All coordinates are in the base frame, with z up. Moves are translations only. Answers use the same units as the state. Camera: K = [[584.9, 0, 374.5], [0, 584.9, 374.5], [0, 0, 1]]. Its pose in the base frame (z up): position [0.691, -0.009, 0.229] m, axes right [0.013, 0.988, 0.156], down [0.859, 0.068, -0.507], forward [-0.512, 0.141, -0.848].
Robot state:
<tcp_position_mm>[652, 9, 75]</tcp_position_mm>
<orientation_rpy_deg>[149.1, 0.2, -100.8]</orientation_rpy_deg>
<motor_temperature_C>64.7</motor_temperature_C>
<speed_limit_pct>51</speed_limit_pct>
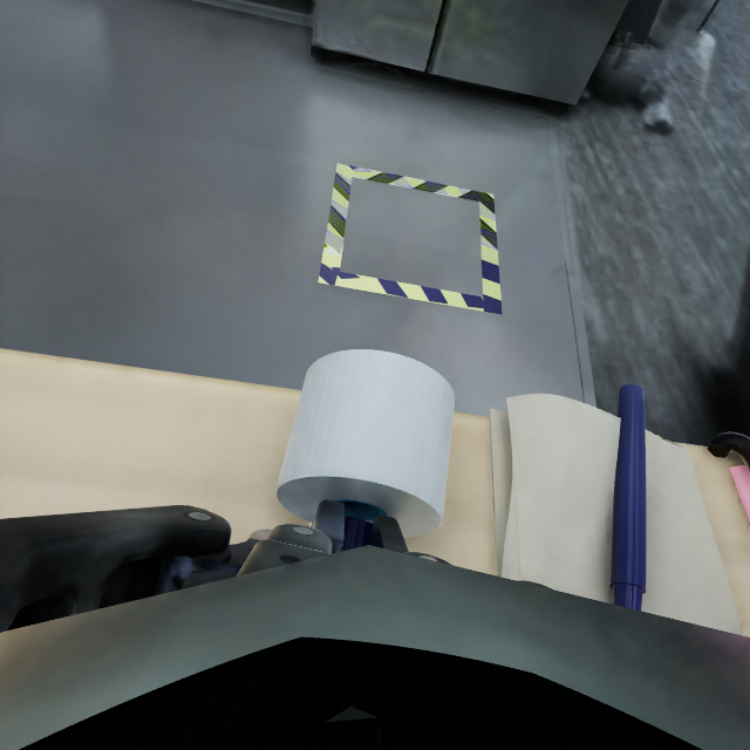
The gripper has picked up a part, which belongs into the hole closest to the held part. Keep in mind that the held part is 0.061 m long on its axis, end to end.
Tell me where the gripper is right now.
[652, 9, 75]

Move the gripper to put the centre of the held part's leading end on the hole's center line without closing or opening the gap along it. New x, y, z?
[652, 9, 78]
